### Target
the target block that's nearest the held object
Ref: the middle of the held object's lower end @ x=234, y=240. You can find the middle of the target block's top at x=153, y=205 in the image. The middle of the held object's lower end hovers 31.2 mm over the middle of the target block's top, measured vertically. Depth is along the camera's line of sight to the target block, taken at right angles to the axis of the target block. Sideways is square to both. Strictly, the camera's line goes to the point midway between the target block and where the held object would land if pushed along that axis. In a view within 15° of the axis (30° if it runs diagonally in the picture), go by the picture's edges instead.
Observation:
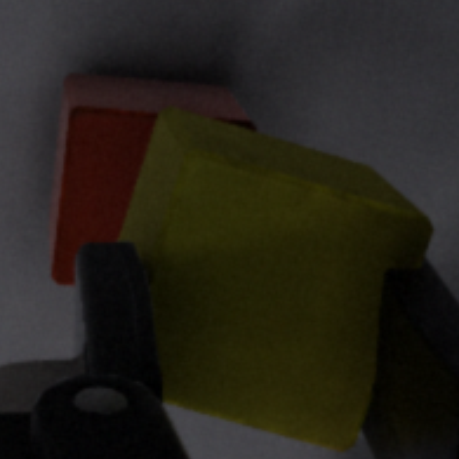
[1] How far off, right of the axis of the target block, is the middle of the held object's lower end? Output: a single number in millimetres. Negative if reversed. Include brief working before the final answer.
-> Leading end at x=234, y=240, target block at x=153, y=205
Gap along the axis ≈ 31.2 mm
Pushed straight on, it lands at x=204, y=179
Its miss has a component of 57.4 px right
Scale that way ≈ 6.44 px/mm
Offset = 57.4 / 6.44 = 8.9 mm
Answer: 8.9

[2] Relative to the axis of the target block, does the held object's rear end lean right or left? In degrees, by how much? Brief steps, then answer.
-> Leading end at x=234, y=240
20 mm back along its center line: x=260, y=285
If it were straight, that would be at x=258, y=290
The difference has a component of 3.2 px right
At about 8.36 px/mm, that's 3.2 / 8.36 = 0.4 mm
Its rear end leans asin(0.4 / 20) = 1° that way, so its leading end points left
Answer: Right, 1°

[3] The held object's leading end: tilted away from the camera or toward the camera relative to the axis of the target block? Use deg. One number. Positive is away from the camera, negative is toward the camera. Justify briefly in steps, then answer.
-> If it were straight, the held object would be seen about 20° from end-on
It's seen about 18° from end-on
Its rear end leans 20 - 18 = 2° toward the camera, so its leading end points away from the camera
Answer: 2

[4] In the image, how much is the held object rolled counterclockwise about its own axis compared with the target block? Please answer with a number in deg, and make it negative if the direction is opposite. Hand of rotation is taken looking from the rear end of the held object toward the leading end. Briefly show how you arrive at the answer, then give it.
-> Across its leading end, its midline runs from x=198, y=341 to x=270, y=135
Matched to the target block, that would run from x=220, y=345 to x=247, y=130
So it's rolled about 12° clockwise
Answer: -12

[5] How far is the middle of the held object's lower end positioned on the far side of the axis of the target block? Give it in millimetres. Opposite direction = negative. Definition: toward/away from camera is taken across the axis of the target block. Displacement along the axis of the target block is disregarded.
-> -0.8

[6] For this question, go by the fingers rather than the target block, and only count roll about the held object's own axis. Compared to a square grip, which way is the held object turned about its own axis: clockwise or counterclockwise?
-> Clockwise

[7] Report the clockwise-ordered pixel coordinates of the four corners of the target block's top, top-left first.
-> x=67, y=105, x=259, y=121, x=235, y=301, x=50, y=286

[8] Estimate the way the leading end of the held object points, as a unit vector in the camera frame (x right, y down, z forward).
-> [-0.03, -0.23, 0.97]

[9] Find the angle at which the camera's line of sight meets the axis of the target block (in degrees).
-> 17°
